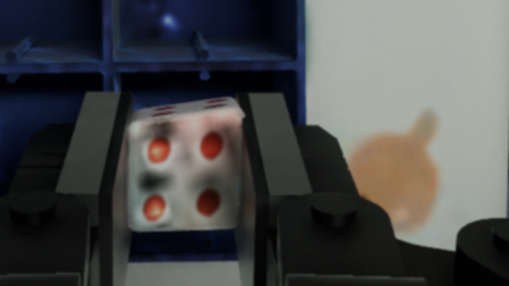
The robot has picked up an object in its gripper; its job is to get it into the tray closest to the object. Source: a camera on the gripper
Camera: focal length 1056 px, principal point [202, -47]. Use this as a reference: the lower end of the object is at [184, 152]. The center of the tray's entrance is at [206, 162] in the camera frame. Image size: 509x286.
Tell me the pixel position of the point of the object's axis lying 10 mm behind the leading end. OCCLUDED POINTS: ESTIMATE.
[185, 163]

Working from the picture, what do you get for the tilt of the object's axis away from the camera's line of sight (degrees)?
8

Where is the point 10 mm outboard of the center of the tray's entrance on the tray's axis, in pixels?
[209, 177]

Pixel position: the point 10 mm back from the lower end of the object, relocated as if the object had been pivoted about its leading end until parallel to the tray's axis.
[186, 168]

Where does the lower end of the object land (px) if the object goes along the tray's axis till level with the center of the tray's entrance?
[183, 143]

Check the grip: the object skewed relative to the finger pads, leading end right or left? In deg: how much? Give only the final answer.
0°

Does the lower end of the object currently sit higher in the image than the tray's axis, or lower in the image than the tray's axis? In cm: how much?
0.3 cm higher

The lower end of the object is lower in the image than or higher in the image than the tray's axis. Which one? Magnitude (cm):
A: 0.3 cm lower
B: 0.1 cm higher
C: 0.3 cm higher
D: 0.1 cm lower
C

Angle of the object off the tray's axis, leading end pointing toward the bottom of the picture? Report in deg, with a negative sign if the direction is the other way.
+4
